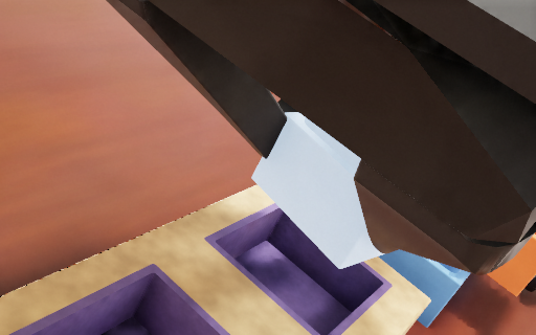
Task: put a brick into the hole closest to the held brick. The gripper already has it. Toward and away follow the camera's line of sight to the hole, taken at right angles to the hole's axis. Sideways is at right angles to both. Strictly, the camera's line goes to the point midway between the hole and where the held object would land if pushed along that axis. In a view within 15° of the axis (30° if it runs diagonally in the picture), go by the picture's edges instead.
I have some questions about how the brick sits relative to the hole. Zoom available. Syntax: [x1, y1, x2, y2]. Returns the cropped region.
[140, 45, 430, 335]
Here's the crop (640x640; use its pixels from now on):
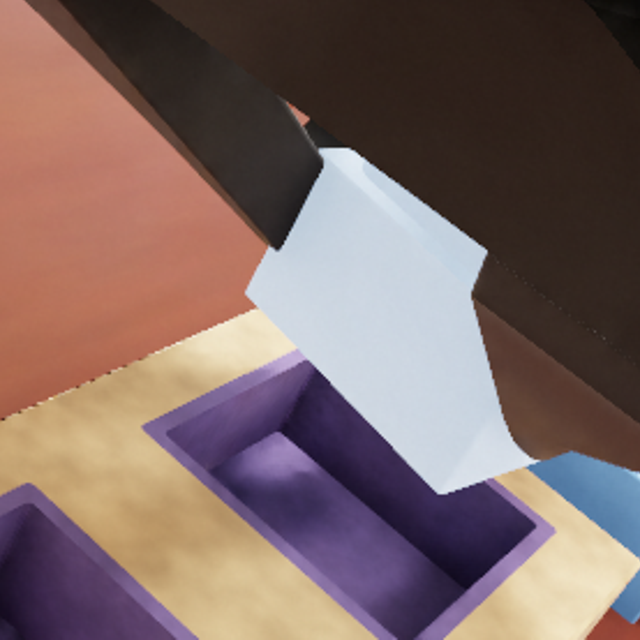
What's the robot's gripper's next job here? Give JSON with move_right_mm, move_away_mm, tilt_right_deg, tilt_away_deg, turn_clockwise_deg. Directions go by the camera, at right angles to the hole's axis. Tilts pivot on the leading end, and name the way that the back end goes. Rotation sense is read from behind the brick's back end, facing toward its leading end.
{"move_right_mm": 0.2, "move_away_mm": 0.1, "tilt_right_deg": 0, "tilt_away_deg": 0, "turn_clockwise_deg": -12}
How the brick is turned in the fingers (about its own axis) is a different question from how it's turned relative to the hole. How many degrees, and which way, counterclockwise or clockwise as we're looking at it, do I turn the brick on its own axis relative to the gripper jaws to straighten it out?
11 degrees counterclockwise
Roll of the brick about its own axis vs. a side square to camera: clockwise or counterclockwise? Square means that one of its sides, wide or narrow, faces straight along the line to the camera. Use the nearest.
Clockwise
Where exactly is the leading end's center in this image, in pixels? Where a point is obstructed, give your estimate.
[428, 367]
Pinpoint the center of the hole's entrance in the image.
[360, 481]
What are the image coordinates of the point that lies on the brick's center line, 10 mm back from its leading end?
[470, 298]
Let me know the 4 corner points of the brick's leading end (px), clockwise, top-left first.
[242, 292], [419, 266], [605, 439], [439, 496]
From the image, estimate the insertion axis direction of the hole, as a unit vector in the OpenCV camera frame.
[-0.41, 0.78, 0.48]
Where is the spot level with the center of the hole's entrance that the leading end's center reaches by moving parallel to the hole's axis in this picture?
[358, 480]
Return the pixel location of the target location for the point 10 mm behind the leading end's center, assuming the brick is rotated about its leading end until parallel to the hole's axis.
[470, 298]
